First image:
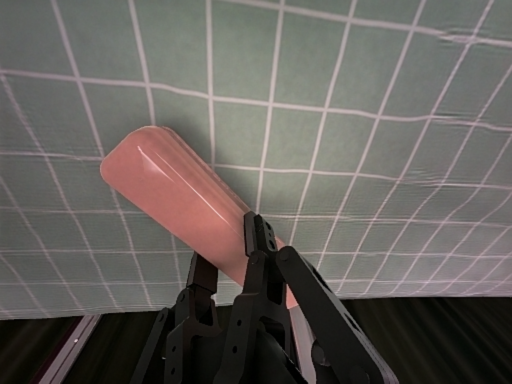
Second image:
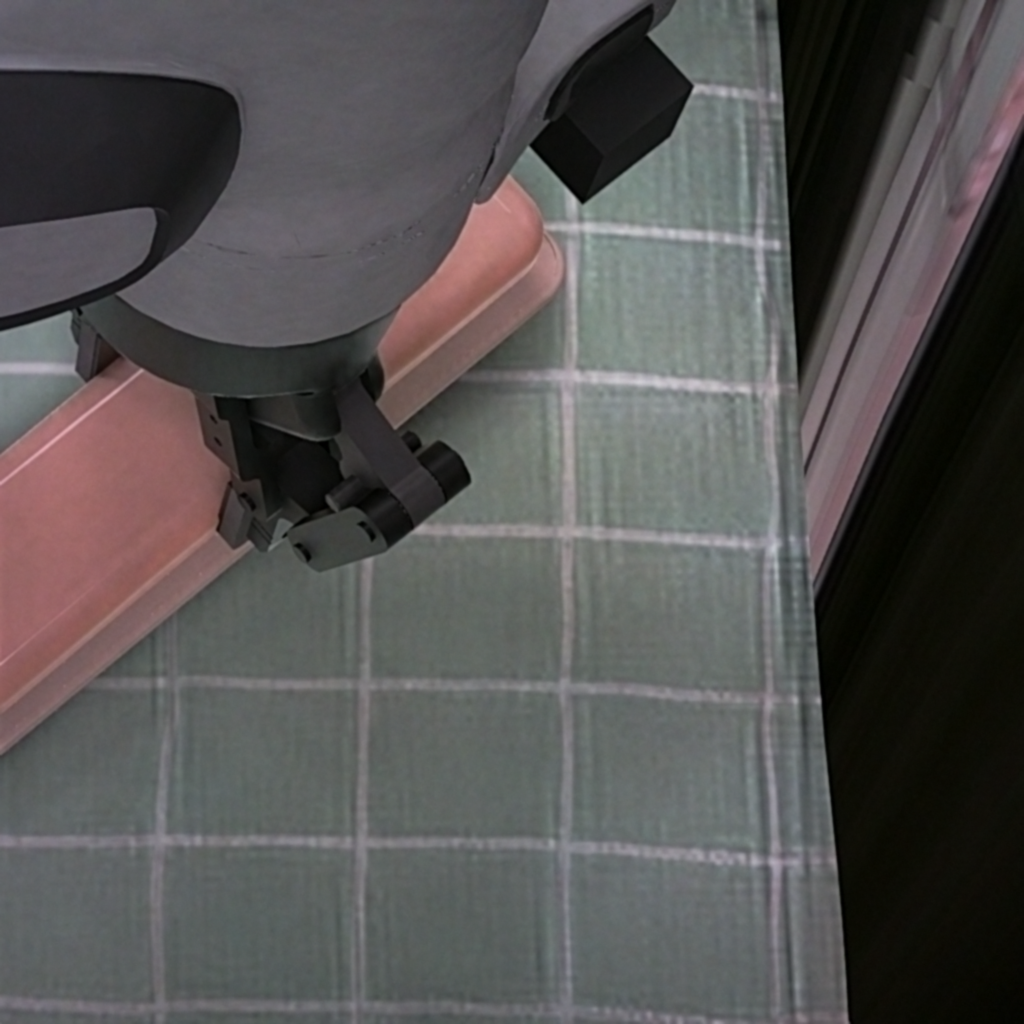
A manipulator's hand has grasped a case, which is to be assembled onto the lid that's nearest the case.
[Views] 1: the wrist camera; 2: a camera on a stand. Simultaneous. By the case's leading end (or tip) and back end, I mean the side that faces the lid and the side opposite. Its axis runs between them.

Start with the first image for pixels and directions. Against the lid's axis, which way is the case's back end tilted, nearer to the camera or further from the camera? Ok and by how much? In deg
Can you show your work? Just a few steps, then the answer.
Leading end at [231, 233]
20 mm back along its center line: [228, 251]
If it were straight, that would be at [230, 251]
The difference has a component of 0.0 px further from the camera
At about 0.95 px/mm, that's 0.0 / 0.95 = 0.0 mm
Its back end leans asin(0.0 / 20) = 0° that way
So: 0°
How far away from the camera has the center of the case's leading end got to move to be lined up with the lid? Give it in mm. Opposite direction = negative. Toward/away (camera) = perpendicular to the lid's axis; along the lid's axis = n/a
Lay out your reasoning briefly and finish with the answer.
The first image: leading end at [231, 233], lid at [231, 227]
The second image: leading end at [190, 435], lid at [215, 455]
Let g be the gap along the axis, d the offset away from the first image's camera, and s the offset to the right in the first image
s ≈ 0.6 mm
In the first image it looks 4.5 mm out along the axis: 0.66 g + 0.75 d = 4.5
In the second image it looks -5.3 mm across the axis (right is positive): 0.99 d + 0.15 s = -5.3
Solving: g = 13.0 mm, d = -5.4 mm
So: 5.4
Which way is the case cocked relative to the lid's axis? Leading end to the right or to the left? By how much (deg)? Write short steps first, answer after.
Leading end at [231, 233]
20 mm back along its center line: [228, 251]
If it were straight, that would be at [230, 251]
The difference has a component of 1.8 px to the left
At about 1.36 px/mm, that's 1.8 / 1.36 = 1.3 mm
Its back end leans asin(1.3 / 20) = 4° that way, so its leading end points to the right
So: 4° right
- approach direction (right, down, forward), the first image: [-0.07, -0.51, 0.86]
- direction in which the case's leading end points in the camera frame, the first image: [0.00, -0.50, 0.86]
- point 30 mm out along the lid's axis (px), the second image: [211, 416]
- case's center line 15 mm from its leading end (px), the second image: [188, 419]
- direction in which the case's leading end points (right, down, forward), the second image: [-0.04, 0.22, 0.97]
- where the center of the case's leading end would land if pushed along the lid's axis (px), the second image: [192, 452]
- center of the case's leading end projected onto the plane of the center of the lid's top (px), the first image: [231, 222]
